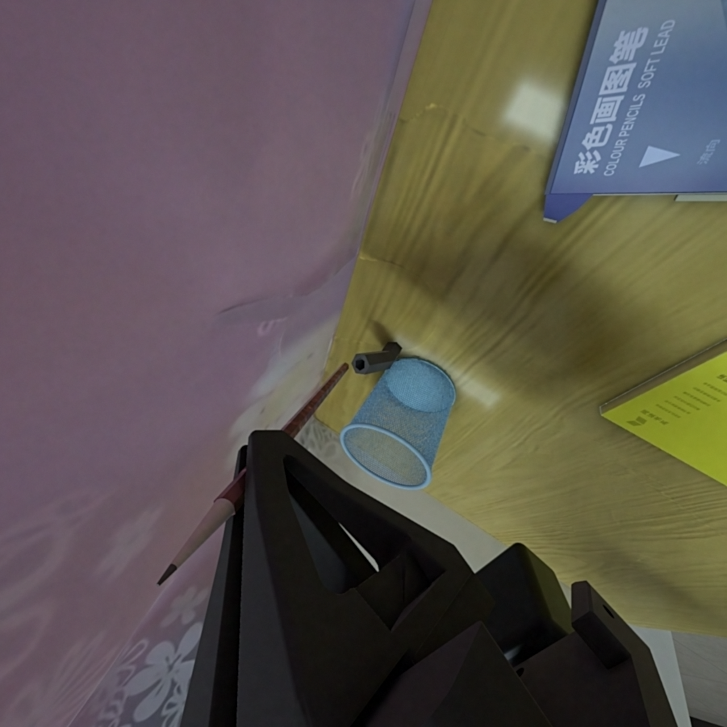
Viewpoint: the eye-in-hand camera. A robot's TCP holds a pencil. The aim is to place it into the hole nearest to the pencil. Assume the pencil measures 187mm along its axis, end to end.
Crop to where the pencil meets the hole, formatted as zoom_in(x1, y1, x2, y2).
zoom_in(290, 310, 390, 410)
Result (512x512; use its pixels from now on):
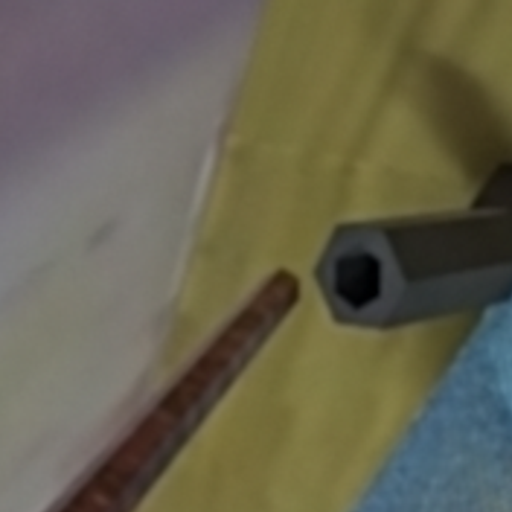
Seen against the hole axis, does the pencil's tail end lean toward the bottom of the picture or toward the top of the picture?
down
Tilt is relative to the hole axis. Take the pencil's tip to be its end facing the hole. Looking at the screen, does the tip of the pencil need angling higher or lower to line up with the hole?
Lower
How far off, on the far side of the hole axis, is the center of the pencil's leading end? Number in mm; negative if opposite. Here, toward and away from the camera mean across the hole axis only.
2.7
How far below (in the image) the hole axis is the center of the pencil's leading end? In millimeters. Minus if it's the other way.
-0.4
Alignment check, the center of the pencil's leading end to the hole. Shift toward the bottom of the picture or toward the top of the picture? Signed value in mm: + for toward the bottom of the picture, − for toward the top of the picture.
0.4
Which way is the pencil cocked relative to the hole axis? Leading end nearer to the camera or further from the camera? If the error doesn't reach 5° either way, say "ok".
further
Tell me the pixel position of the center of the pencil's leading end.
(282, 287)
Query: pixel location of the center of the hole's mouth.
(357, 277)
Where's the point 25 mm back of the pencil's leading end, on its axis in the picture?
(247, 328)
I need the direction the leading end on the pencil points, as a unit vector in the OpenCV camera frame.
[0.15, -0.24, 0.96]
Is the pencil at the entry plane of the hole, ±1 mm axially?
no
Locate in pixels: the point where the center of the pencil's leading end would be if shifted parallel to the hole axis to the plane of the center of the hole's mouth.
(345, 276)
